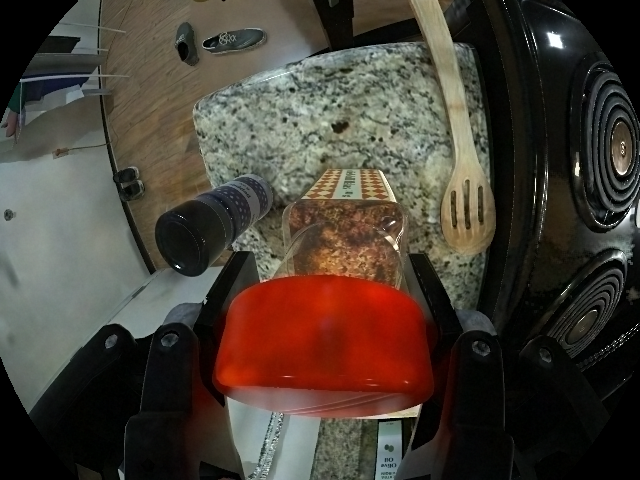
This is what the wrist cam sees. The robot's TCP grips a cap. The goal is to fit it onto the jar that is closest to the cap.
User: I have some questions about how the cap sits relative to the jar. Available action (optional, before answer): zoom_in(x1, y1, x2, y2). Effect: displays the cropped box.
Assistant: zoom_in(170, 100, 520, 450)
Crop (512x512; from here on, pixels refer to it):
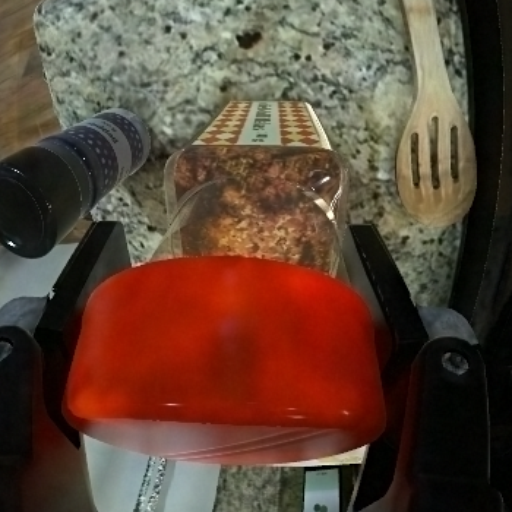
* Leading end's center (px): [227, 344]
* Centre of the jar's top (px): [245, 308]
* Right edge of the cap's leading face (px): [361, 344]
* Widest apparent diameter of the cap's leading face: 285 px
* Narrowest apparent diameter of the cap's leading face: 135 px
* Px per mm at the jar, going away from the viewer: 3.0
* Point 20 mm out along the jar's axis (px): [236, 375]
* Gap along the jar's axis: 14.9 mm
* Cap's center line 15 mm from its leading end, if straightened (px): [215, 406]
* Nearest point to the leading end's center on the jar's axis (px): [239, 356]
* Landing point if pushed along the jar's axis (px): [235, 296]

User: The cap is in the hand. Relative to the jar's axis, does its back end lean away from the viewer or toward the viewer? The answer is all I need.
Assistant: Away

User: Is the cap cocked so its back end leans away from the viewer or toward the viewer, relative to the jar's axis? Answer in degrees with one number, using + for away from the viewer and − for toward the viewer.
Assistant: 15

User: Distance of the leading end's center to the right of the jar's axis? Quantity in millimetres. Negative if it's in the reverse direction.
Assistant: -2.8

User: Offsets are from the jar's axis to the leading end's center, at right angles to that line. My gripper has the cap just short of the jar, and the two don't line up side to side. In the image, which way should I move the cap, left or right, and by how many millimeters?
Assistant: Right, 2.8 mm

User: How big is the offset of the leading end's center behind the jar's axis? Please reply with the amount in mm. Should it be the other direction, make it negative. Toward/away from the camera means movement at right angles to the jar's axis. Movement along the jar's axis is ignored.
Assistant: -3.3

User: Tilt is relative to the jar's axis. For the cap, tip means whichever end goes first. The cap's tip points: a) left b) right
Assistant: a

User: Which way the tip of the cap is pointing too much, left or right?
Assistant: It points too much to the left.
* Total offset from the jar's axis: 4.4 mm
